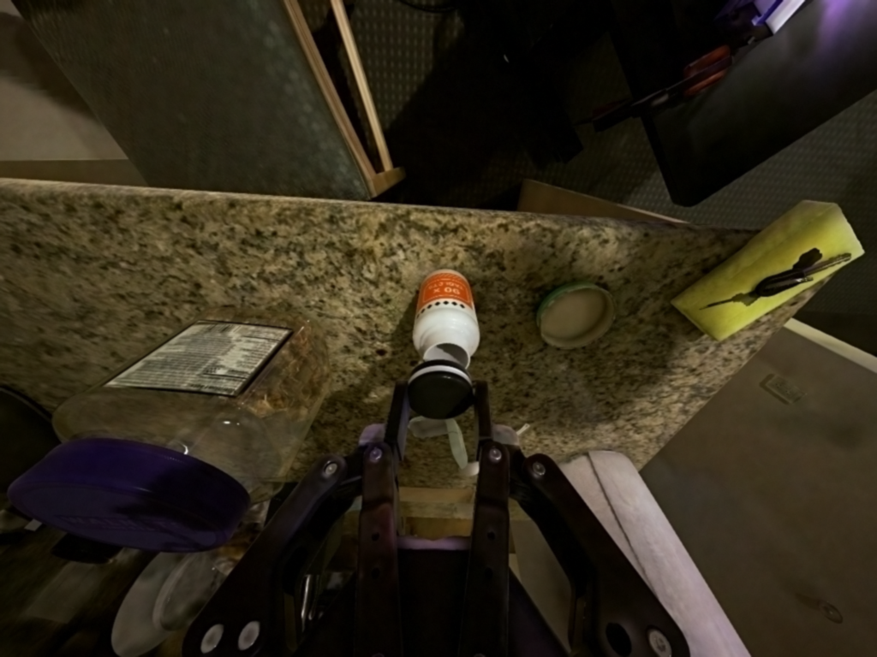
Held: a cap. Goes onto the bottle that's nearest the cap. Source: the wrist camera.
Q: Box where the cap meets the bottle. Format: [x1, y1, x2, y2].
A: [390, 300, 500, 410]
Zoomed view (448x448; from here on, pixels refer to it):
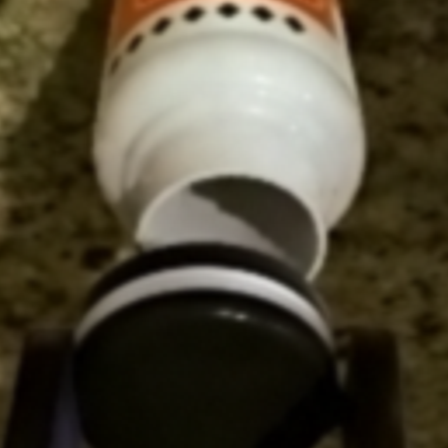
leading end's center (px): (202, 336)
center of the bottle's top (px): (231, 245)
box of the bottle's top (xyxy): [136, 169, 326, 314]
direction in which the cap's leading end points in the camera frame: [0.00, -0.58, 0.82]
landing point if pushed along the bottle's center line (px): (203, 269)
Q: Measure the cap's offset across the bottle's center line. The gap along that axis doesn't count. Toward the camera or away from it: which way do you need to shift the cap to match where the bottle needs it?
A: Toward
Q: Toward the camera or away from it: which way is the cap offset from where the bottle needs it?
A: Away
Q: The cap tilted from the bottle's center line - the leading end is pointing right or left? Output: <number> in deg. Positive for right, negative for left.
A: 0
